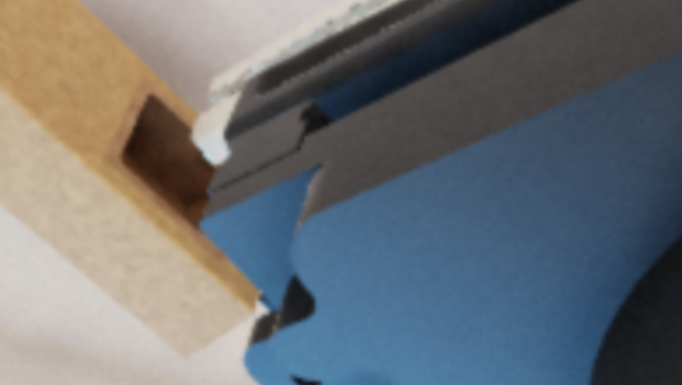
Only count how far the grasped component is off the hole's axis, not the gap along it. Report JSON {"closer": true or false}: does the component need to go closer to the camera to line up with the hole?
{"closer": true}

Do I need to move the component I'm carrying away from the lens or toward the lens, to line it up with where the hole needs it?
I need to move it toward the lens.

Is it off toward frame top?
No

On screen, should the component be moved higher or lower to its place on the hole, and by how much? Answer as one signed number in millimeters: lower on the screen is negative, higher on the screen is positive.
+3.1 mm

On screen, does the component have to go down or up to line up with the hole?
Up

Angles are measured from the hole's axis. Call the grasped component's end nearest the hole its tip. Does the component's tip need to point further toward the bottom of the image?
Yes
